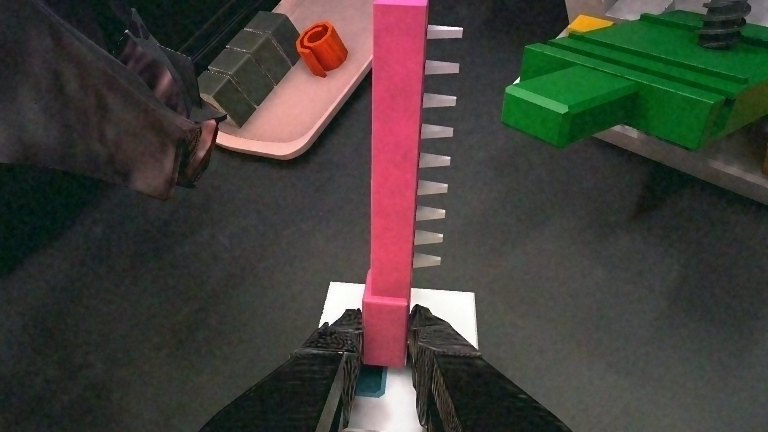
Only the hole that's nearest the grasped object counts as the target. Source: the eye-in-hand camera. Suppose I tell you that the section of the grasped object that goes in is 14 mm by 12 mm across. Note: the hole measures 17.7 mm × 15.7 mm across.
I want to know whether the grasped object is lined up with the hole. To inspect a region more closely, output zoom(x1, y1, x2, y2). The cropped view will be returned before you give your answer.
zoom(250, 162, 520, 432)
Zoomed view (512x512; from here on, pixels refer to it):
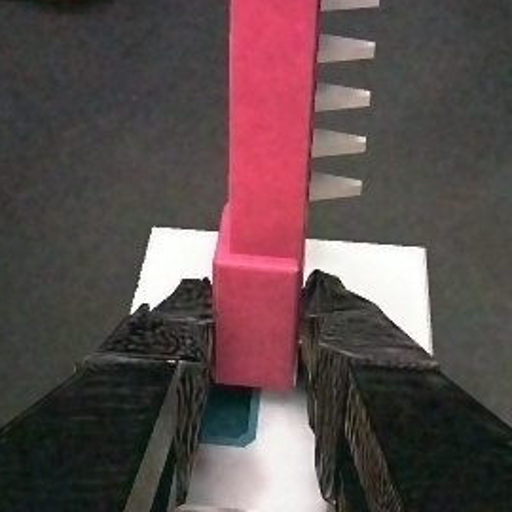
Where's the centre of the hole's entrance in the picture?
(199, 384)
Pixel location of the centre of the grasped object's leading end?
(257, 355)
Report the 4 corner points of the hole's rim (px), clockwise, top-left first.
(156, 336), (257, 344), (246, 439), (135, 429)
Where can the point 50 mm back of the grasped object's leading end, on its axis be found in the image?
(266, 69)
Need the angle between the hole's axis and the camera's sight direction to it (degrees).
41 degrees
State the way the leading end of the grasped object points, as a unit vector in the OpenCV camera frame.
[-0.02, 0.84, 0.54]
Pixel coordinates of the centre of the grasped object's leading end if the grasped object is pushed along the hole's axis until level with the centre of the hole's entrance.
(257, 365)
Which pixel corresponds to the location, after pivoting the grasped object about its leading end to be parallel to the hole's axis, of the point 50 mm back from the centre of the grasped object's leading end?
(267, 73)
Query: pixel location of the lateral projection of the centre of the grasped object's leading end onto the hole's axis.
(199, 374)
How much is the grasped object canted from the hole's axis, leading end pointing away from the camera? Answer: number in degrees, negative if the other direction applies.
-1
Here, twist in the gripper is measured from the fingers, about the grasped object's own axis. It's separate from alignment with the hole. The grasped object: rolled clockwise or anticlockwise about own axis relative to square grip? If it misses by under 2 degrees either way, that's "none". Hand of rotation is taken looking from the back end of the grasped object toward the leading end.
Clockwise
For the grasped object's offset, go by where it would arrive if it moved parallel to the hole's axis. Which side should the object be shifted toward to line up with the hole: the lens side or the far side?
the lens side
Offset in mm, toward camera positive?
-3.8 mm
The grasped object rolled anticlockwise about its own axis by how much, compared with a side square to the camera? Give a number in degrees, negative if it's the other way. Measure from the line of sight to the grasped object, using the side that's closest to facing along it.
-5
